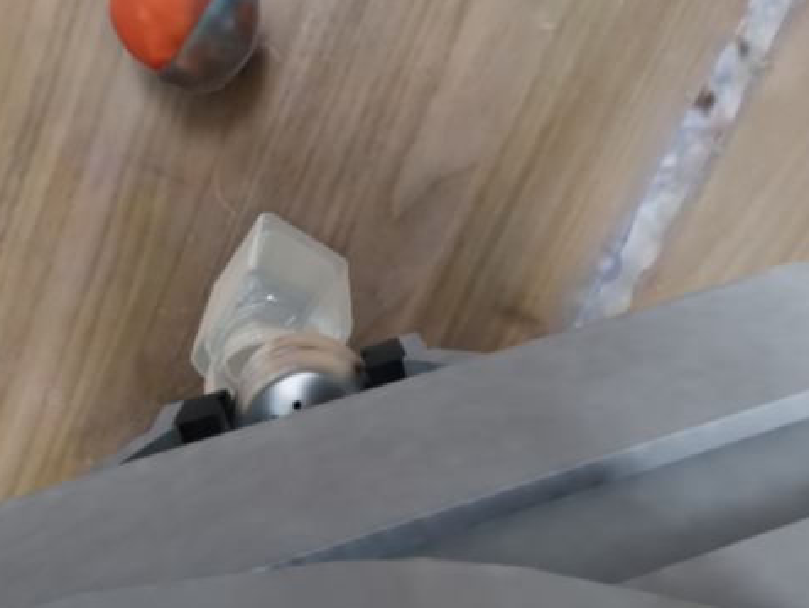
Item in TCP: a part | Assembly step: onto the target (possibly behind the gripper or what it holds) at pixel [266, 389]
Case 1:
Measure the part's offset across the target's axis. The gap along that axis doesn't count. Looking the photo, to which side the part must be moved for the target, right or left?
Left
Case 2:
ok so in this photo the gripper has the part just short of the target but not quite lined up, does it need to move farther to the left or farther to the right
farther to the left
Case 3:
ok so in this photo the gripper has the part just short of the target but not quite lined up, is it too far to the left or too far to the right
too far to the right
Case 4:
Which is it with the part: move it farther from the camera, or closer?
Move it farther from the camera, 1.0 mm.
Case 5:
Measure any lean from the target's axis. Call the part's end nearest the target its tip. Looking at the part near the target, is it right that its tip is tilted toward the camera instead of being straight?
No
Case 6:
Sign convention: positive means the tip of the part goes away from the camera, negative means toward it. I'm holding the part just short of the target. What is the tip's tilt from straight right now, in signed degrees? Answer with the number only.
7.3
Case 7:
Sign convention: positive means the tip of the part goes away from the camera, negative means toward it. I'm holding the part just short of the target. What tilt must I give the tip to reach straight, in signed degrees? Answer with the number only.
-7.3
